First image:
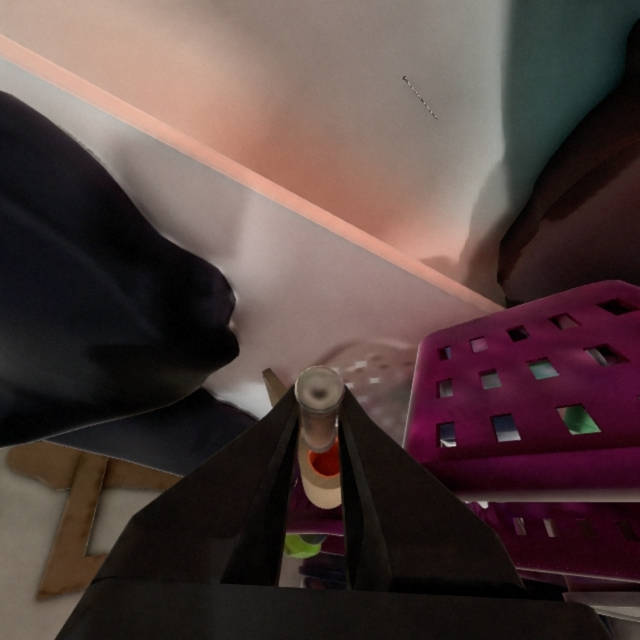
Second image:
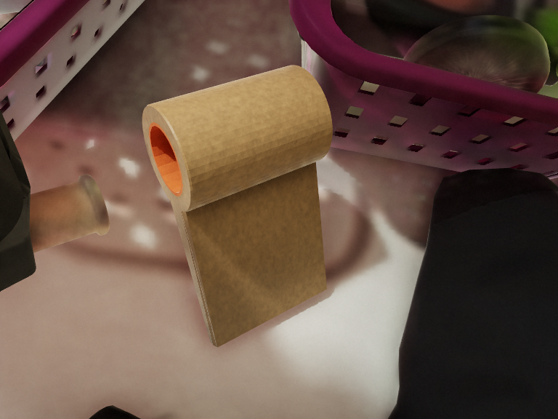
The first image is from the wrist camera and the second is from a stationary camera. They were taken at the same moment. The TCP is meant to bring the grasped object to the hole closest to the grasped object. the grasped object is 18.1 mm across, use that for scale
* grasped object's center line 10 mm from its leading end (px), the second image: [63, 213]

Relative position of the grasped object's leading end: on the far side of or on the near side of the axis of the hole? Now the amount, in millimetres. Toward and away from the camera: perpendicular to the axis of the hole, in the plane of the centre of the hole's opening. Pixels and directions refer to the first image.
2.5 mm to the far side

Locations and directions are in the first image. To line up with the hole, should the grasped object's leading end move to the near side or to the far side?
near side
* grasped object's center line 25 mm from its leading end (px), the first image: [319, 415]
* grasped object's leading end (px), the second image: [98, 203]
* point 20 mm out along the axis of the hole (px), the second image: [102, 180]
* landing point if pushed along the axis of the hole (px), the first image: [319, 449]
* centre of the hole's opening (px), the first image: [328, 454]
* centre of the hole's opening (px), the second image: [165, 160]
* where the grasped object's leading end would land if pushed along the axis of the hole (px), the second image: [172, 177]
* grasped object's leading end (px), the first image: [318, 433]

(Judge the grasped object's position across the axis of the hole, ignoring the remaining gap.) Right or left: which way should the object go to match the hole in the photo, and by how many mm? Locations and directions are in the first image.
Right, 5.2 mm
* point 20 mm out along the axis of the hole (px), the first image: [328, 441]

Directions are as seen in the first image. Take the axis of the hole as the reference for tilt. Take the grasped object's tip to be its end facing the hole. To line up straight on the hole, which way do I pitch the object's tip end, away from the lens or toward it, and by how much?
Toward the lens, 4°

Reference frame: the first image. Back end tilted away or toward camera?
toward

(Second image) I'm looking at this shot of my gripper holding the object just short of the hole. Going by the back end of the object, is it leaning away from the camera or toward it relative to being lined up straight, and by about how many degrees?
Toward the camera, 3°

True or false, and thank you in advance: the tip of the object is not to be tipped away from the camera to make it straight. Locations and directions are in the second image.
True
